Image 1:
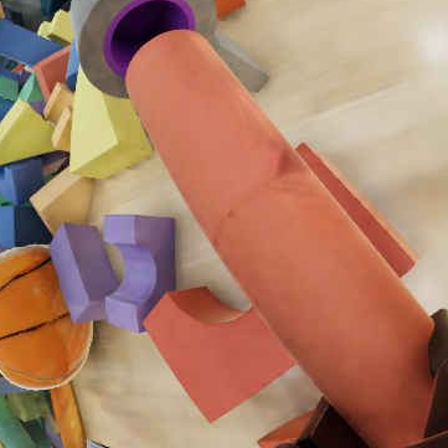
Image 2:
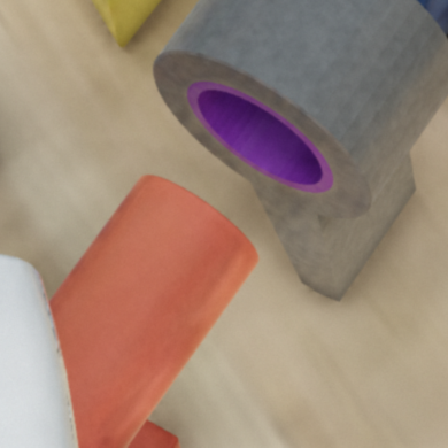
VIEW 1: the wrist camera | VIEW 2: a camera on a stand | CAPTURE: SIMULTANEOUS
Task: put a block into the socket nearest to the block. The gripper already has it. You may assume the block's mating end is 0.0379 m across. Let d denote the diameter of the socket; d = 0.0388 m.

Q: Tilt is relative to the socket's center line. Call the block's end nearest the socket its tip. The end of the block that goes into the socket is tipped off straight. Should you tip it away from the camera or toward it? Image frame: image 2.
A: away
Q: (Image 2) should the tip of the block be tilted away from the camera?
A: yes
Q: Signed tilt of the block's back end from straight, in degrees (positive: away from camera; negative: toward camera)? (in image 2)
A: +3.5°
